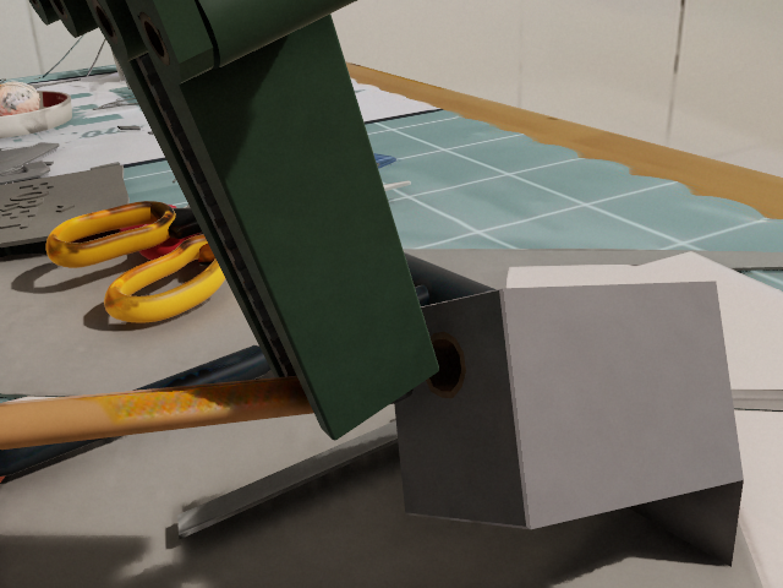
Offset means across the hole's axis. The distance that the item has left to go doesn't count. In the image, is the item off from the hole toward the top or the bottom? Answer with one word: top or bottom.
bottom
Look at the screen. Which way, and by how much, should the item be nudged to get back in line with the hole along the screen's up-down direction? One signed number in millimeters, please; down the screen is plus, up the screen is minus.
-2.9 mm
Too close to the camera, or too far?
Too far.
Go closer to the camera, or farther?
Closer.
